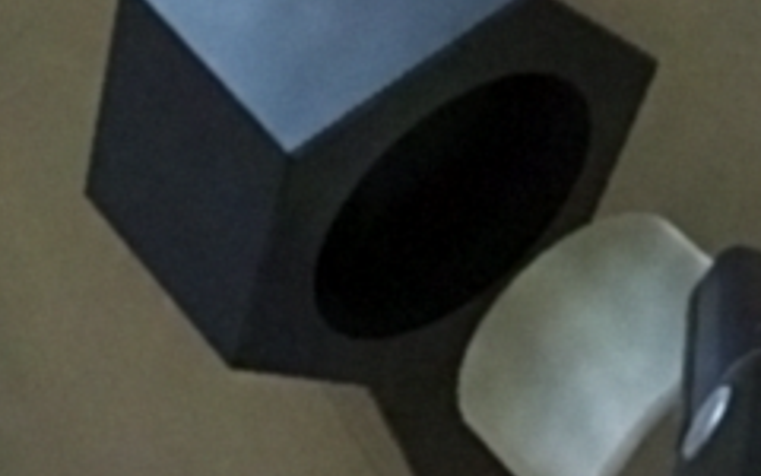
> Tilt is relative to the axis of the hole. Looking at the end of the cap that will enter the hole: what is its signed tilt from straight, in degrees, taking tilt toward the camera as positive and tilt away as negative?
-7°
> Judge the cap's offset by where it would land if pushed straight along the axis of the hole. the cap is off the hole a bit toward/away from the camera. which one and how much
away, 13.0 mm
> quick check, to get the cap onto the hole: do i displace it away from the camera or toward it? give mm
toward the camera, 13.0 mm
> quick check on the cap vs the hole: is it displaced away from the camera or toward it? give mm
away from the camera, 13.0 mm
